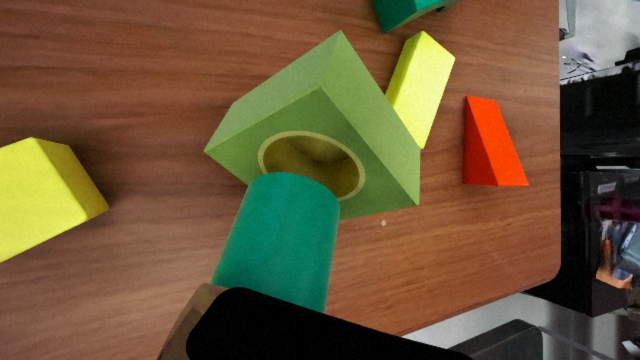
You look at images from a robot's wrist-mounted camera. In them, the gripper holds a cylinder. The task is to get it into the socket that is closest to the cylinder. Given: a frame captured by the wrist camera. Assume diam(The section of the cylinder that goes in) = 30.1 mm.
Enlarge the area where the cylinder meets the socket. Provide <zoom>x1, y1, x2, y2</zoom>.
<zoom>170, 80, 450, 360</zoom>
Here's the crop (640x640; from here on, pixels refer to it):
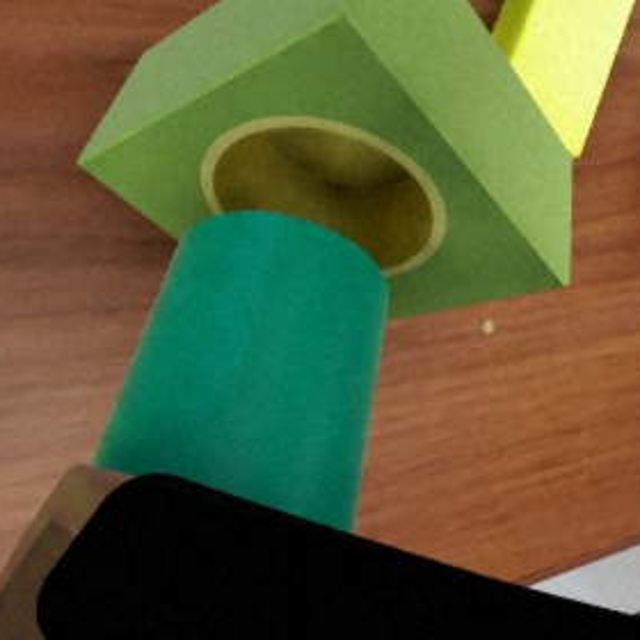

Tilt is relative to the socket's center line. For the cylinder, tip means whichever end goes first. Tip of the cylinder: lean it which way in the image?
Right

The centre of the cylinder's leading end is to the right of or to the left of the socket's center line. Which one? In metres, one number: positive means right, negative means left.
-0.002

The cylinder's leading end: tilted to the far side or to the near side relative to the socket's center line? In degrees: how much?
Far side, 1 deg

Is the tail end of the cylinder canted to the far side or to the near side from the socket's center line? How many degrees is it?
Near side, 1 deg

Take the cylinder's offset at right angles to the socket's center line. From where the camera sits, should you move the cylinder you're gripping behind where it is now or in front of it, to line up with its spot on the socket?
In front

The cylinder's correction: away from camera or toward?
Toward the camera.
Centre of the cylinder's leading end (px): (283, 276)
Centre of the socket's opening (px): (320, 209)
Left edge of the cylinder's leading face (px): (178, 247)
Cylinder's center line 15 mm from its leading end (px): (254, 375)
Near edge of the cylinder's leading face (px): (301, 214)
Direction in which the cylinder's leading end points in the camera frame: [0.18, -0.78, 0.60]
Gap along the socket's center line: 0.008 m
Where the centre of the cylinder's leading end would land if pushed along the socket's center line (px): (297, 232)
